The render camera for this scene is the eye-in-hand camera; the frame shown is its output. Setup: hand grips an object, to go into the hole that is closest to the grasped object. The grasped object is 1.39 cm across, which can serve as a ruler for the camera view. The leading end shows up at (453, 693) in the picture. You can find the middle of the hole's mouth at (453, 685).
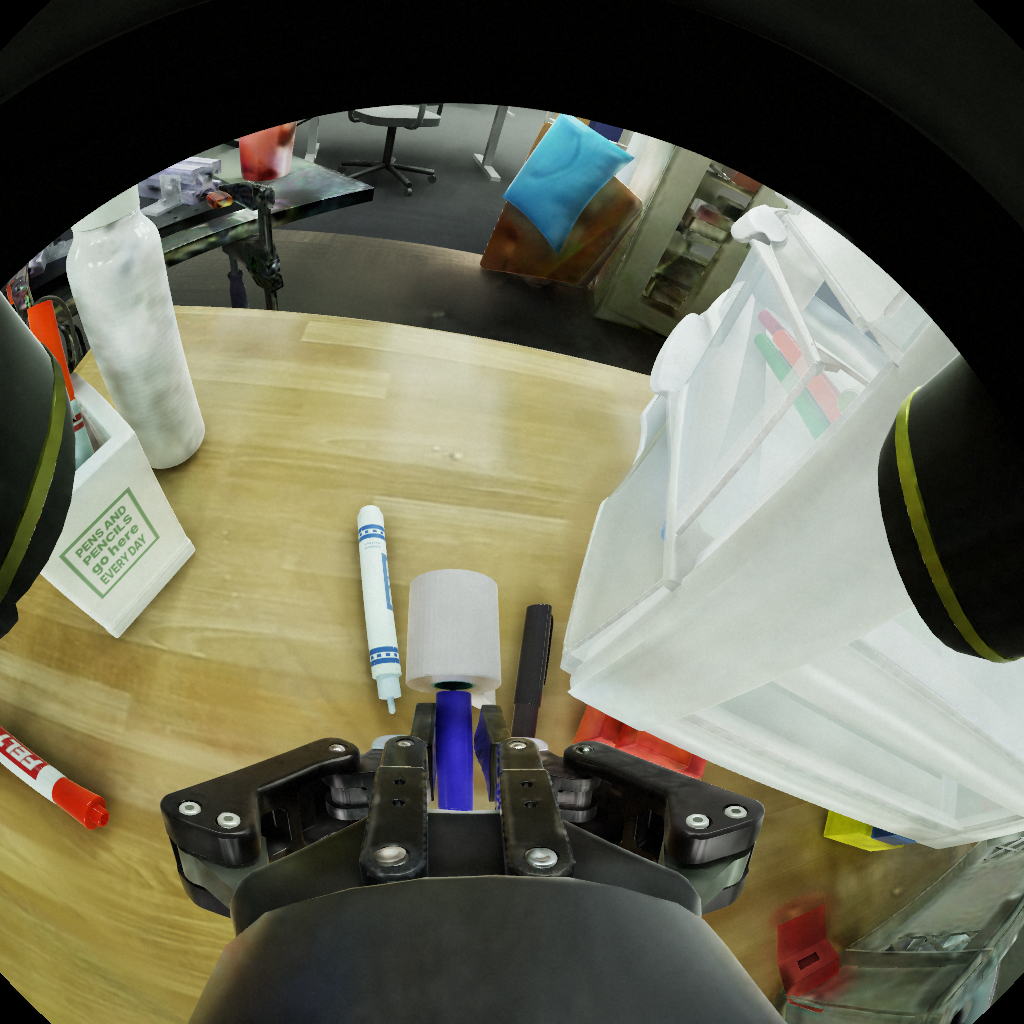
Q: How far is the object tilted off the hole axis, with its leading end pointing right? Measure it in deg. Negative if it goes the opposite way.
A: 0

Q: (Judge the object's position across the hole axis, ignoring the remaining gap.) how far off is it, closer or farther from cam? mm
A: farther, 3.4 mm

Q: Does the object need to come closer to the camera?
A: Yes.

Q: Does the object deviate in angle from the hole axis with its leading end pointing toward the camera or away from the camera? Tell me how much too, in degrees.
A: 0 degrees

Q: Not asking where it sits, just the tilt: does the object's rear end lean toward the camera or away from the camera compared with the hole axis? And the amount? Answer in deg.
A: 0 degrees

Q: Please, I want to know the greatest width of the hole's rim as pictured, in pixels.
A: 39 px

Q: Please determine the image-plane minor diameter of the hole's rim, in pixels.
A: 8 px

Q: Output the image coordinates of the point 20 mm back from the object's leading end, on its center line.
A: (454, 744)

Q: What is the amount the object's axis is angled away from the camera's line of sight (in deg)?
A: 78 degrees

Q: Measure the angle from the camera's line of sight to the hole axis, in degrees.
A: 77 degrees

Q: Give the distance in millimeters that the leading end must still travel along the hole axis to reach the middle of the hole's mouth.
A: 2.4 mm

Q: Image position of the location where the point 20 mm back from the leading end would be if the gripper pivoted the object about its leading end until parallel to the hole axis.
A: (454, 744)

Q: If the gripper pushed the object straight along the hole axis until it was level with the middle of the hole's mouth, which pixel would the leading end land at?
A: (453, 687)
